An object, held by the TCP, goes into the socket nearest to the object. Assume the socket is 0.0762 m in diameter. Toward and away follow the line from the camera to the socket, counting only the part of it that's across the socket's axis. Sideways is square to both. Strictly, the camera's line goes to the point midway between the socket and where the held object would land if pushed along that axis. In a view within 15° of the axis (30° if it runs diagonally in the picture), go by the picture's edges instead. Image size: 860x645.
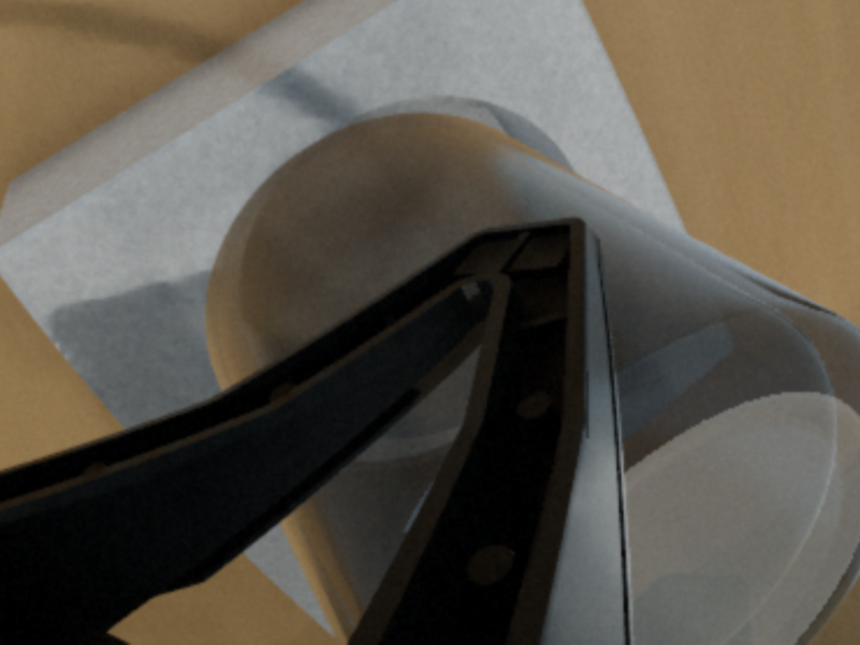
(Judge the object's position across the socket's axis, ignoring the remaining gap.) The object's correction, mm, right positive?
6.6 mm
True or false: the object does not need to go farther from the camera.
False
